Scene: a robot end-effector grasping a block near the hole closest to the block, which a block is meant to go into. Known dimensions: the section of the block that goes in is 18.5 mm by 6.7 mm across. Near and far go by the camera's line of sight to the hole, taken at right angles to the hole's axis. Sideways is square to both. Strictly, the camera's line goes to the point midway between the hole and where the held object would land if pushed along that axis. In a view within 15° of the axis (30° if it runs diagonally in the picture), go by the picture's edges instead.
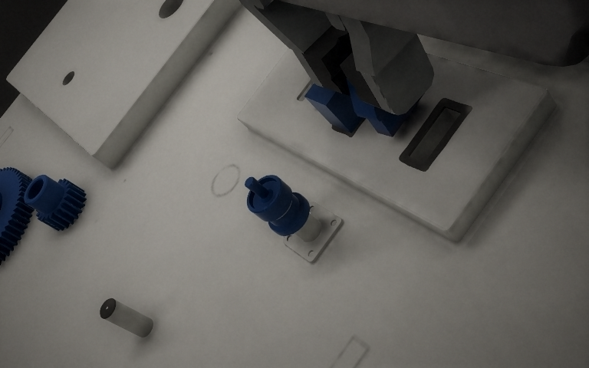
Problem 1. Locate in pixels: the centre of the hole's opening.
(434, 134)

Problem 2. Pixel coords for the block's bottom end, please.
(401, 112)

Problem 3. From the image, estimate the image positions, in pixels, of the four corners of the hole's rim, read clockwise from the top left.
(444, 105), (461, 112), (424, 163), (407, 155)

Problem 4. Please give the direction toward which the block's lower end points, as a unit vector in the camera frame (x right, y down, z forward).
[0.52, 0.57, 0.64]

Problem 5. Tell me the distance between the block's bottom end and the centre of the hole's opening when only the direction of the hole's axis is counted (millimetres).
4 mm

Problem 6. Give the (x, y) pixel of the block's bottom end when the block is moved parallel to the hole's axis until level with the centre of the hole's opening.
(406, 118)

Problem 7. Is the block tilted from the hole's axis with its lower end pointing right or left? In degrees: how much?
Left, 5°

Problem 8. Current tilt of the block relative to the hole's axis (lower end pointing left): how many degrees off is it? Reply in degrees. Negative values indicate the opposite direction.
5

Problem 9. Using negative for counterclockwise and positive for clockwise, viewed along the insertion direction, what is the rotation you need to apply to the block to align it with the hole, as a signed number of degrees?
+6°

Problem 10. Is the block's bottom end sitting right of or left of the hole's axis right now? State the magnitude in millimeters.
Left, 3 mm

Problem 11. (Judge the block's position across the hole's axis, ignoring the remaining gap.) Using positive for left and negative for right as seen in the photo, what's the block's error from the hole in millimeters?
+3 mm

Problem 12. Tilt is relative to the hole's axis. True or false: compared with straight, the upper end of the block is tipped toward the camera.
False

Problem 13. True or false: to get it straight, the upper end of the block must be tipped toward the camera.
True

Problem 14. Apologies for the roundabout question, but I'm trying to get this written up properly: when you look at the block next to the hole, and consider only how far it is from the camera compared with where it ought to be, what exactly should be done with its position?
Move it closer to the camera

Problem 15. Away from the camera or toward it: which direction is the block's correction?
Toward the camera.
